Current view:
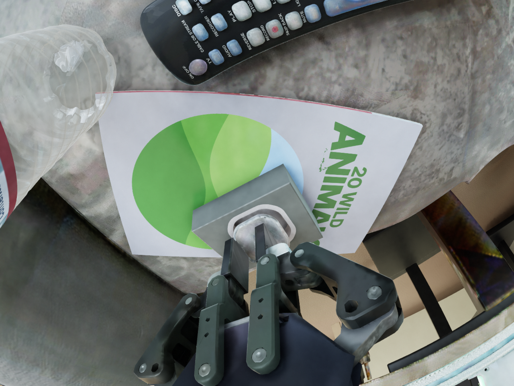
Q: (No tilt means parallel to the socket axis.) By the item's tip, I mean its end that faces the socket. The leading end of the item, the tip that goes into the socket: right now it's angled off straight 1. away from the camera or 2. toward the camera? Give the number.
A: 1
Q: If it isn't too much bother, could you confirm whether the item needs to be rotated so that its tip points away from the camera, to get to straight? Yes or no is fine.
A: No
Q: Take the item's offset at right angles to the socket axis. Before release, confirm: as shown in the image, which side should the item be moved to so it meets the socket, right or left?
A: Right
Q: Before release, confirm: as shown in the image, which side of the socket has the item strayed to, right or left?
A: Left
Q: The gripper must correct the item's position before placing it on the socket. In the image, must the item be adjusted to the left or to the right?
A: To the right
